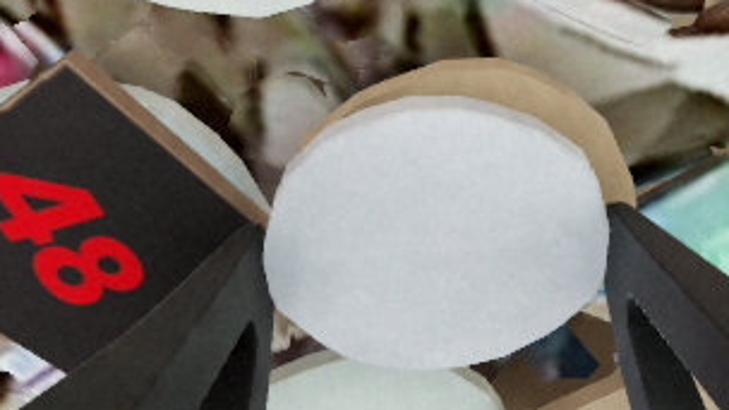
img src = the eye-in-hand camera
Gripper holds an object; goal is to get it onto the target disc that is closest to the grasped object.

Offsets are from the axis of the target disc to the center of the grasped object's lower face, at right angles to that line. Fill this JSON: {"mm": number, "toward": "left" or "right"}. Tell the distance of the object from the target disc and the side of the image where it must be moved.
{"mm": 3.3, "toward": "right"}
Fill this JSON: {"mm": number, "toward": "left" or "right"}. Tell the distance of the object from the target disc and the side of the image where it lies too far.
{"mm": 3.3, "toward": "left"}
